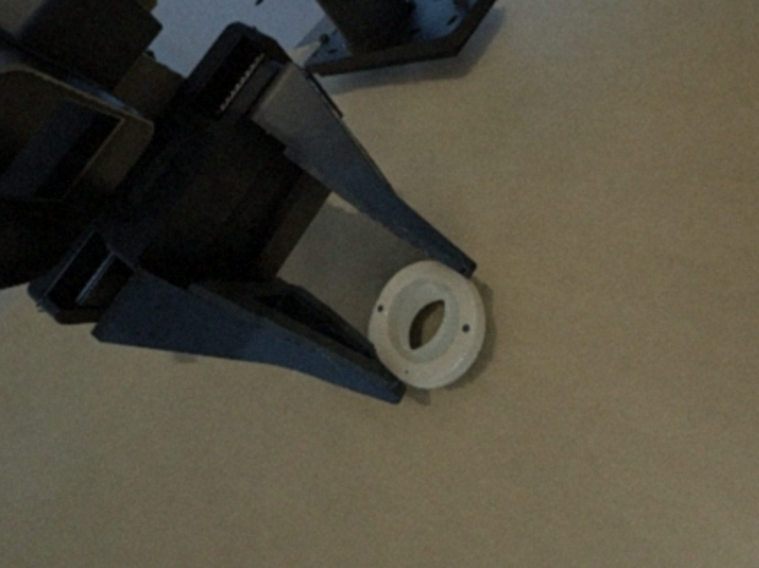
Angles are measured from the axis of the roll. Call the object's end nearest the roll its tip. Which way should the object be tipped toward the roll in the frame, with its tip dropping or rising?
dropping

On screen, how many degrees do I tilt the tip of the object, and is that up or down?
8°, down

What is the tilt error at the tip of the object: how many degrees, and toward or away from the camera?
9° away from the camera

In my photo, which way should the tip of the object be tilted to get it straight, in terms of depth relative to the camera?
Toward the camera

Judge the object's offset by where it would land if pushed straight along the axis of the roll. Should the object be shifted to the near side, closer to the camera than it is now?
No

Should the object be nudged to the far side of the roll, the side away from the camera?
Yes
